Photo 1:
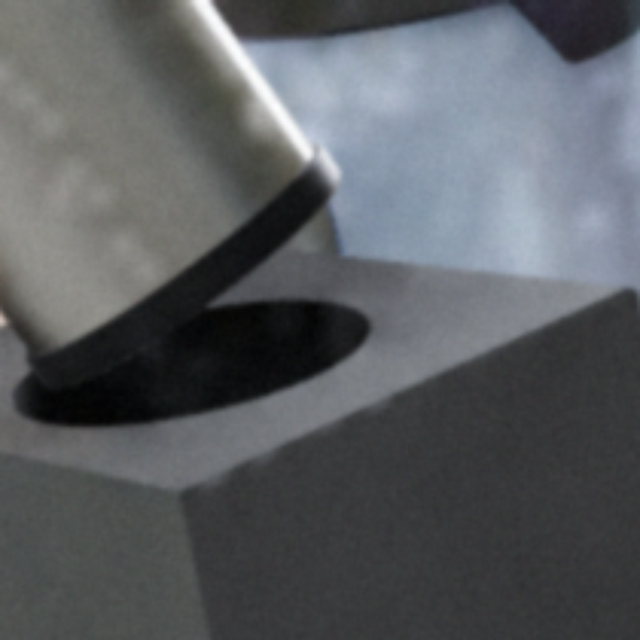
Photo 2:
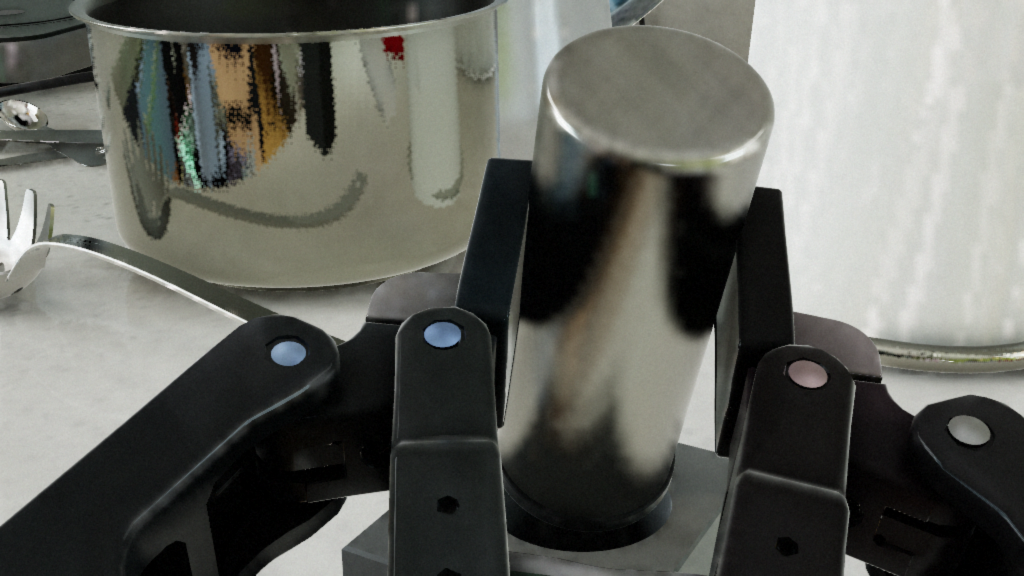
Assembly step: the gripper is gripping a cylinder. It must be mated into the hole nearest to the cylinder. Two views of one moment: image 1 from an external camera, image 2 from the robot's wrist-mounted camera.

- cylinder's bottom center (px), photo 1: (193, 283)
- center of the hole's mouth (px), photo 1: (189, 361)
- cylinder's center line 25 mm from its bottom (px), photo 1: (31, 58)
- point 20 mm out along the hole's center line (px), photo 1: (144, 151)
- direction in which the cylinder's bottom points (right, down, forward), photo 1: [0.60, 0.79, 0.17]
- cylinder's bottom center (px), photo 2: (582, 455)
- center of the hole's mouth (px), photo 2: (578, 498)
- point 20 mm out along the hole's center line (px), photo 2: (580, 399)
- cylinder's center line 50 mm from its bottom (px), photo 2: (624, 257)
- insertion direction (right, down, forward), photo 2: [0.00, 0.93, 0.37]
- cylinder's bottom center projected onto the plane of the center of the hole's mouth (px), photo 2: (581, 491)
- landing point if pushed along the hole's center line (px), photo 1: (209, 361)
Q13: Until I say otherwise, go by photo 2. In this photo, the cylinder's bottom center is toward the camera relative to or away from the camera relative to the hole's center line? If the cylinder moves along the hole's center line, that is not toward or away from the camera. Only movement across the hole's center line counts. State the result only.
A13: away
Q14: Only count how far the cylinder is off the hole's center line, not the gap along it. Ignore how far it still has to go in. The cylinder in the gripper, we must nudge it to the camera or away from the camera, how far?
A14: To the camera, 2 mm.
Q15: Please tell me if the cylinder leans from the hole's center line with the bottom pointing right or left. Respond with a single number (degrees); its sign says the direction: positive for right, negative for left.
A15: -7
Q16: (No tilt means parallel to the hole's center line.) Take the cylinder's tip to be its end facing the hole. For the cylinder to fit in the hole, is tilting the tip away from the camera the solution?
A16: No
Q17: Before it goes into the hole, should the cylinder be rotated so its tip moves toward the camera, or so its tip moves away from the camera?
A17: It should be rotated so its tip moves toward the camera.
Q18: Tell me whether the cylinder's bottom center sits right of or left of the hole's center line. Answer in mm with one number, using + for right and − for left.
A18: 0
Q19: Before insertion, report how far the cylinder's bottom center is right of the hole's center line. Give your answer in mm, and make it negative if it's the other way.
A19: 0
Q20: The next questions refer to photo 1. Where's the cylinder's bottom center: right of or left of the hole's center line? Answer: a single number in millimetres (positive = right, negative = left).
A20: 2
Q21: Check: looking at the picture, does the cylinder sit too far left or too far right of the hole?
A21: Too far right
